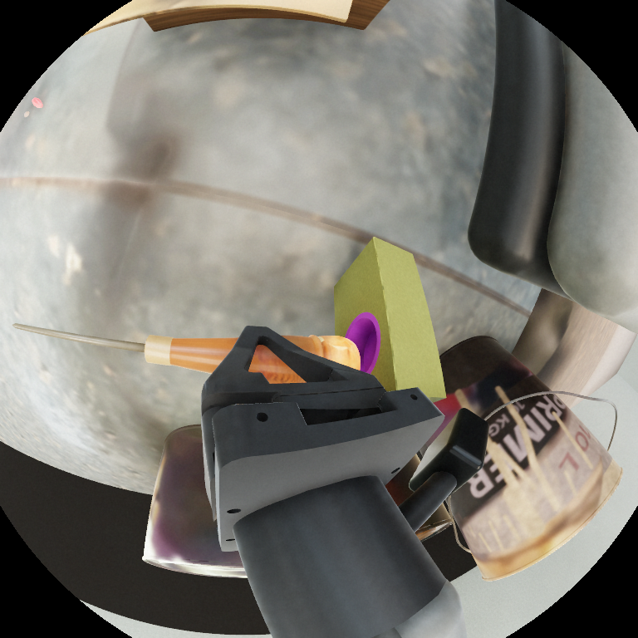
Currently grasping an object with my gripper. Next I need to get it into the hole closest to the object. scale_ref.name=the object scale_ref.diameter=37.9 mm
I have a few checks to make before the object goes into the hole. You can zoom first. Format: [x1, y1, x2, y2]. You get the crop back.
[140, 230, 430, 520]
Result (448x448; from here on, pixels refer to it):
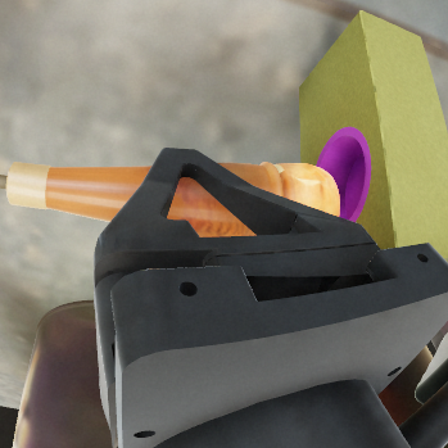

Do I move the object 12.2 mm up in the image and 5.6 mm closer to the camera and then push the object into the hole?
No. Tilt the object's back end 7 deg up in the image, pivoting on its leading end. Then make that move, and push it straight in.
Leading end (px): (323, 208)
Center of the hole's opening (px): (337, 182)
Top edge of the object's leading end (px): (326, 171)
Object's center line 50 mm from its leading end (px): (210, 202)
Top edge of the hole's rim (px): (345, 135)
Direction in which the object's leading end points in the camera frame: [0.92, 0.11, 0.37]
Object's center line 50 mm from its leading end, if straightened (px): (211, 187)
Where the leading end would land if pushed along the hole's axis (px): (325, 208)
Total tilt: 7 deg
